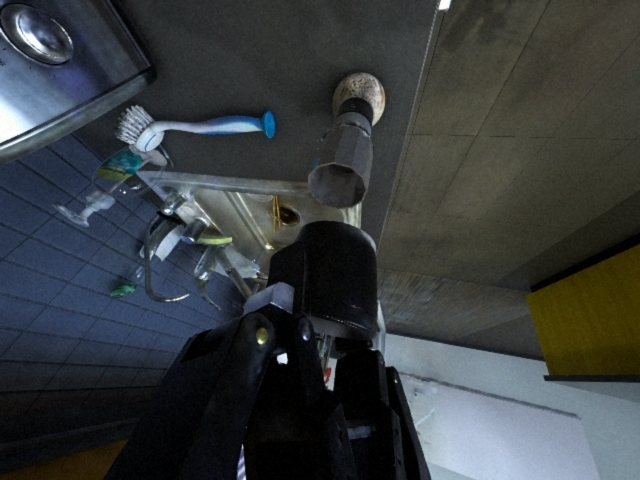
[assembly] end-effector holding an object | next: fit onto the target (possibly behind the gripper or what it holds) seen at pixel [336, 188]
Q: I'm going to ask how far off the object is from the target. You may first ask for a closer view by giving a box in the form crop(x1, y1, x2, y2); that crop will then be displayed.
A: crop(230, 80, 510, 360)
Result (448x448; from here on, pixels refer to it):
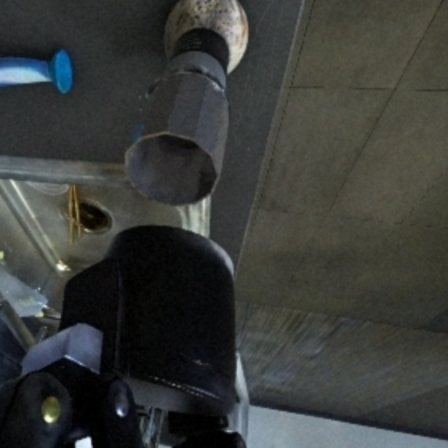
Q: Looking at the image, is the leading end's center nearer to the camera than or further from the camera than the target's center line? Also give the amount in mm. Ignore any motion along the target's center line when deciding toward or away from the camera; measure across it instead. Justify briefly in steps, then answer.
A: Leading end at (169, 261), target at (170, 173)
Gap along the axis ≈ 54.7 mm
Pushed straight on, it lands at (190, 167)
Its miss has a component of 9.9 px nearer to the camera
Scale that way ≈ 1.51 px/mm
Offset = 9.9 / 1.51 = 6.6 mm
Answer: Nearer, 6.6 mm
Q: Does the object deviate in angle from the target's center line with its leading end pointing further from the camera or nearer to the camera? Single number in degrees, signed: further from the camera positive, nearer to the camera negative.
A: -1
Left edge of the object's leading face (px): (109, 246)
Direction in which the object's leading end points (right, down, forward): [0.22, -0.84, 0.50]
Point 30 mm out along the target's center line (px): (158, 218)
